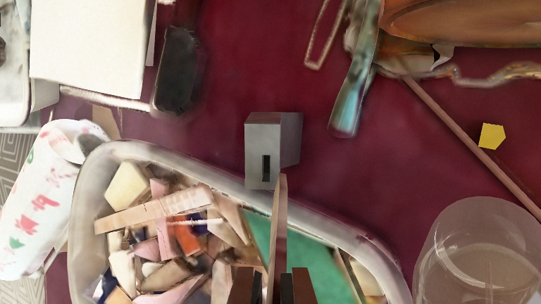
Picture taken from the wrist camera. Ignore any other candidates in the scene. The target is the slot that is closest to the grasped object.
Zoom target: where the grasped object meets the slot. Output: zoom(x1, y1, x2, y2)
zoom(210, 120, 310, 220)
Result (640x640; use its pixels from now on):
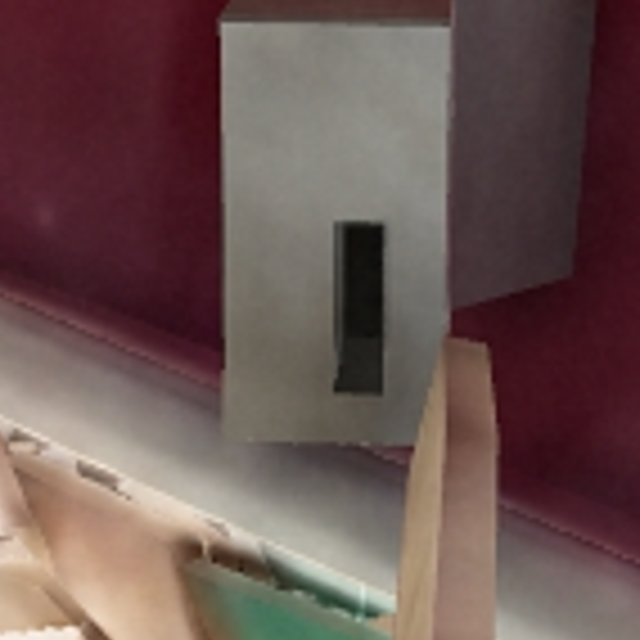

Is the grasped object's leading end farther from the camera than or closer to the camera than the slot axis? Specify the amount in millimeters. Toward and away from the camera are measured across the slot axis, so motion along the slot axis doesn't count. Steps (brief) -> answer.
Leading end at (447, 407), slot at (358, 309)
Gap along the axis ≈ 6.7 mm
Pushed straight in, it lands at (448, 380)
Its miss has a component of 62.1 px farther from the camera
Scale that way ≈ 11.11 px/mm
Offset = 62.1 / 11.11 = 5.6 mm
Answer: farther, 5.6 mm

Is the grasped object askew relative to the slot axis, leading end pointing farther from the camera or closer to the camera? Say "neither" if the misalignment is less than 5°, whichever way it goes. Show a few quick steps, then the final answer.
If it were straight, the grasped object would be seen about 20° from end-on
It's seen about 21° from end-on
Its back end leans 21 - 20 = 1° farther from the camera, so its leading end points closer to the camera
Answer: neither

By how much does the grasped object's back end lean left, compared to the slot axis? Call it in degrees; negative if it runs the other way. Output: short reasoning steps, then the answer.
Leading end at (447, 407)
30 mm back along its center line: (442, 562)
If it were straight, that would be at (442, 556)
The difference has a component of 0.5 px right
At about 14.33 px/mm, that's 0.5 / 14.33 = 0.0 mm
Its back end leans asin(0.0 / 30) = 0° that way
Answer: 0

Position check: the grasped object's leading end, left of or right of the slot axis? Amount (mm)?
right, 8.3 mm

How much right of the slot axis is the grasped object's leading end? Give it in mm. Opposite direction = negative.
8.3

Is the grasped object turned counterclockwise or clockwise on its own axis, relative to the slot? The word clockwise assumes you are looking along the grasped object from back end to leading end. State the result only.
clockwise

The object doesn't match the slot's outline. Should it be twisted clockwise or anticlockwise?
anticlockwise
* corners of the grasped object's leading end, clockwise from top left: (443, 332), (487, 343), (451, 481), (408, 471)
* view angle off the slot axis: 18°
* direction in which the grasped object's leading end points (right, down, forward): [0.04, -0.27, 0.96]
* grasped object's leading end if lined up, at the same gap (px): (354, 333)
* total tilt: 1°
